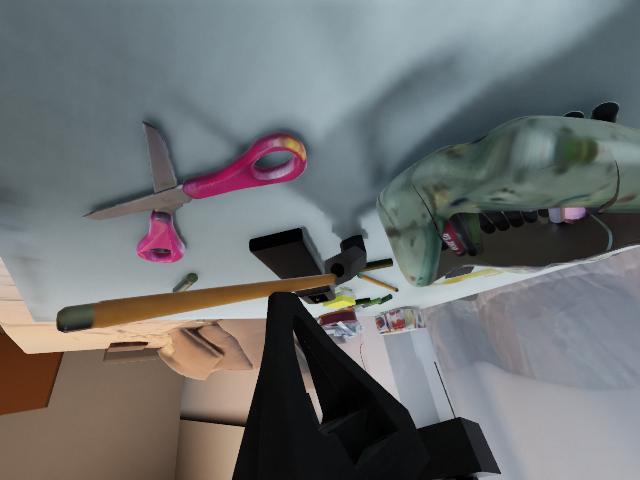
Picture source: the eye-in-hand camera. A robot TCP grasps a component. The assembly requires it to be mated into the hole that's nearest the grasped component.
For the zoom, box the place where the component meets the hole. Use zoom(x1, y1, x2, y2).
zoom(300, 220, 400, 320)
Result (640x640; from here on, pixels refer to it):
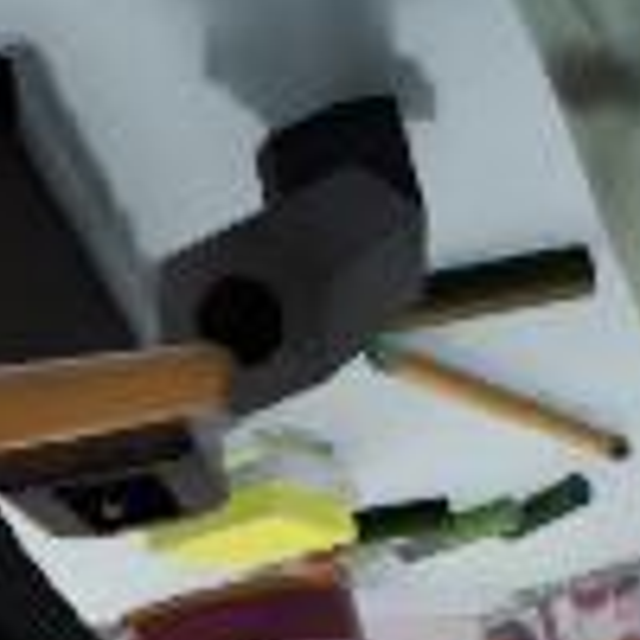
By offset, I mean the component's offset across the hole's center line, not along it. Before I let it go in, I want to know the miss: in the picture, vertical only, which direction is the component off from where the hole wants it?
Down
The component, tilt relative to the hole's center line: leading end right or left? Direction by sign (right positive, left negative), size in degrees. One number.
+8
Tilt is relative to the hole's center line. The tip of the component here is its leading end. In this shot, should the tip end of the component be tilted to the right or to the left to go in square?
It should be tilted to the left.
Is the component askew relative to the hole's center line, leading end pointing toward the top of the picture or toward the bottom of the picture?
down
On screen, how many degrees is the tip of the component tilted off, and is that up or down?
10°, down
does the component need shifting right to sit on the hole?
no
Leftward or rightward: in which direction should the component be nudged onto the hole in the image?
Leftward
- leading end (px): (215,375)
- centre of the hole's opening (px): (238,321)
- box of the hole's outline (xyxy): [194, 273, 284, 369]
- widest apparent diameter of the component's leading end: 68 px
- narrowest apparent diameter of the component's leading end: 57 px
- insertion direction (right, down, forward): [0.44, -0.14, 0.89]
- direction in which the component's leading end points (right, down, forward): [0.55, 0.06, 0.83]
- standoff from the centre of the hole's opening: 10.6 mm
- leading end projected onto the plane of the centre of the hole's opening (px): (251,350)
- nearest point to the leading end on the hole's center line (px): (202,345)
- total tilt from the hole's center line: 13°
